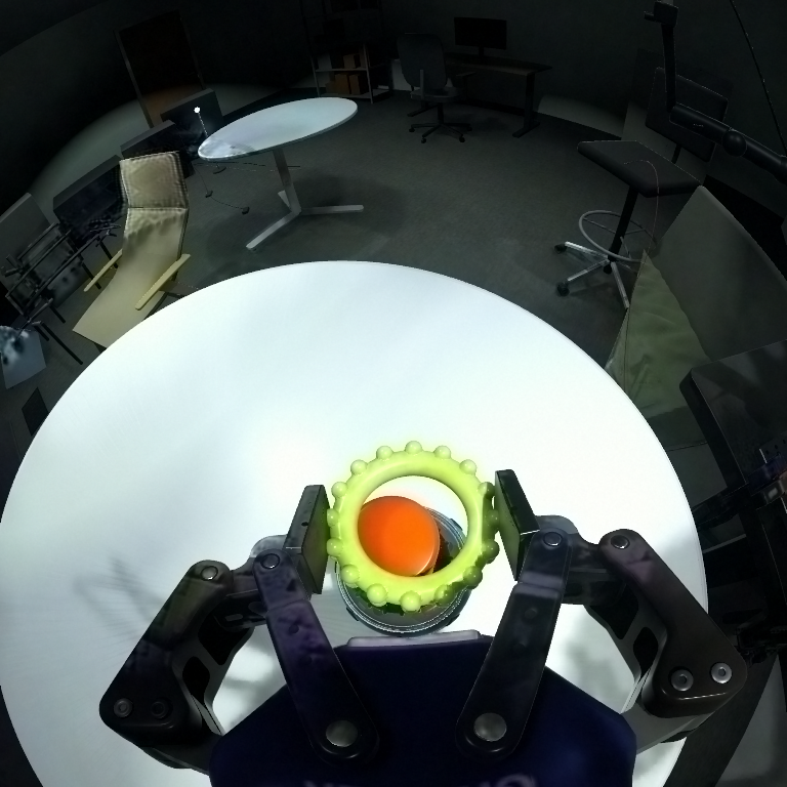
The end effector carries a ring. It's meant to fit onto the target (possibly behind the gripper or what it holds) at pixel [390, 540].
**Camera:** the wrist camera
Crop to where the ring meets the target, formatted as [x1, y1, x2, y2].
[300, 390, 560, 650]
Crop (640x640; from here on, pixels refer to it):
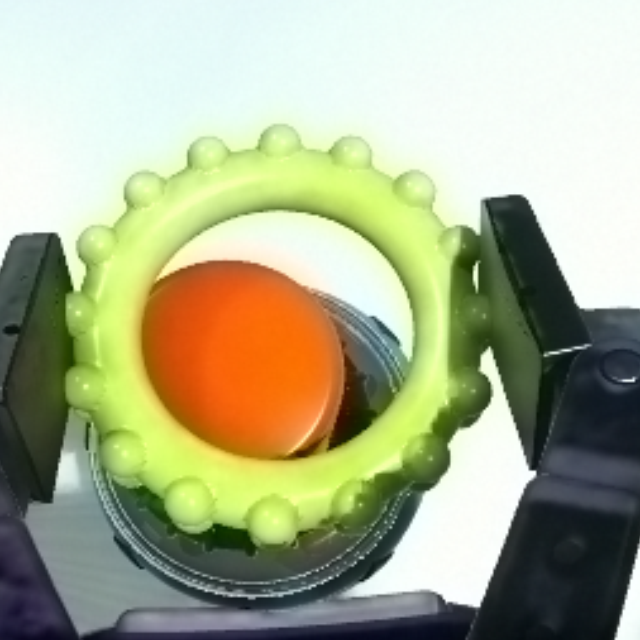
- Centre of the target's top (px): (221, 369)
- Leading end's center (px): (278, 344)
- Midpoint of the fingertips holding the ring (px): (270, 243)

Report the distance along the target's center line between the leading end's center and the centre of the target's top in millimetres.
Hard to tell from nearly end-on: probably 1 to 18 mm. A look from the side would settle it.
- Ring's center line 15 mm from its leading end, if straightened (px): (275, 323)
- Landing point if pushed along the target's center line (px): (279, 350)

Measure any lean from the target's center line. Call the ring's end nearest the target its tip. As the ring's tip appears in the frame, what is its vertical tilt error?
Tip tilted down

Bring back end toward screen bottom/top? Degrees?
Toward screen bottom, 5°

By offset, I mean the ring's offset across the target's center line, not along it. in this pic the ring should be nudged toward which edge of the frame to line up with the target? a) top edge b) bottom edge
b

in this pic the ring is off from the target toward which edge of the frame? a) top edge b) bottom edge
a
